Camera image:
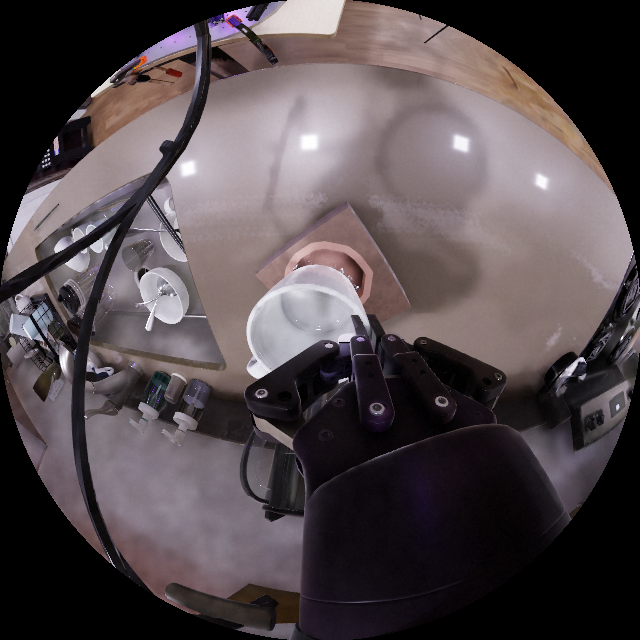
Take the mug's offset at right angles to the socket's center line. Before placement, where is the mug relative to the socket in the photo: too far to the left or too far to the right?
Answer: It's too far to the left.

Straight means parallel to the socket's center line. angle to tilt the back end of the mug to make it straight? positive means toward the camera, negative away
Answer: -8°
